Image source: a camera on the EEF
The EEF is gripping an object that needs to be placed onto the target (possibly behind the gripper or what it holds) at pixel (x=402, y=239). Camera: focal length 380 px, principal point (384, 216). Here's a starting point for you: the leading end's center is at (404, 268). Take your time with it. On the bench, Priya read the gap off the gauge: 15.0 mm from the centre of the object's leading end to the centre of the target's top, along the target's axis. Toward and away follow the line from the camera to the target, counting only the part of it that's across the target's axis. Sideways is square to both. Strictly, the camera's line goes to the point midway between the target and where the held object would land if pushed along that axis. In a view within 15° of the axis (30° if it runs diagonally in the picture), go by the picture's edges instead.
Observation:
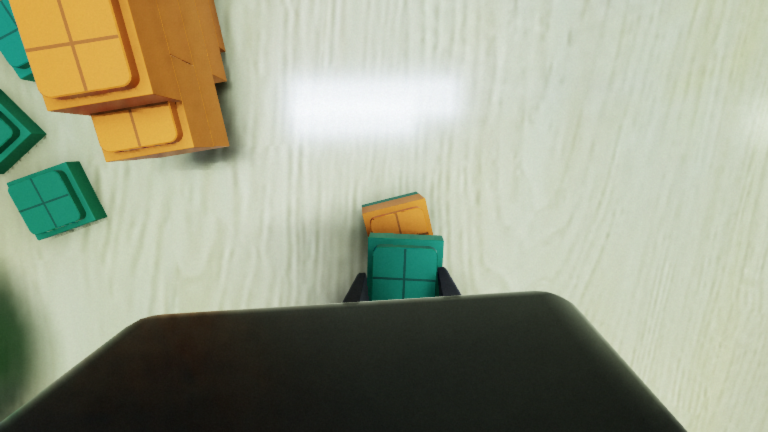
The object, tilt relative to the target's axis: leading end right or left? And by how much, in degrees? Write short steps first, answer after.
Leading end at (404, 268)
10 mm back along its center line: (404, 275)
If it were straight, that would be at (407, 275)
The difference has a component of 2.7 px left
At about 2.37 px/mm, that's 2.7 / 2.37 = 1.1 mm
Its tail end leans asin(1.1 / 10) = 6° that way, so its leading end points right
Final answer: right, 6°
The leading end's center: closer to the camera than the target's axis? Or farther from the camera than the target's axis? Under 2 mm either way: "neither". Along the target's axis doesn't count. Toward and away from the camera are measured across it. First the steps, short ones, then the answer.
Leading end at (404, 268), target at (402, 239)
Gap along the axis ≈ 15.0 mm
Pushed straight on, it lands at (400, 258)
Its miss has a component of 17.3 px farther from the camera
Scale that way ≈ 1.99 px/mm
Offset = 17.3 / 1.99 = 8.7 mm
Final answer: farther
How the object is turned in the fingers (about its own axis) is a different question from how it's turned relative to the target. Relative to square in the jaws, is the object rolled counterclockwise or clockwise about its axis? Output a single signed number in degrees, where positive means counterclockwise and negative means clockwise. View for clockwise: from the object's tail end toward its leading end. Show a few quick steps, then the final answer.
Across its leading end, its midline runs from (369, 266) to (440, 270)
Square in the fingers, that would run from (369, 270) to (439, 265)
So it's rolled about 7° clockwise
Final answer: -7
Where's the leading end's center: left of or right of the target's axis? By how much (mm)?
left, 4.1 mm
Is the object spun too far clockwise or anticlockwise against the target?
clockwise
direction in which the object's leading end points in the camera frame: [0.06, -0.18, 0.98]
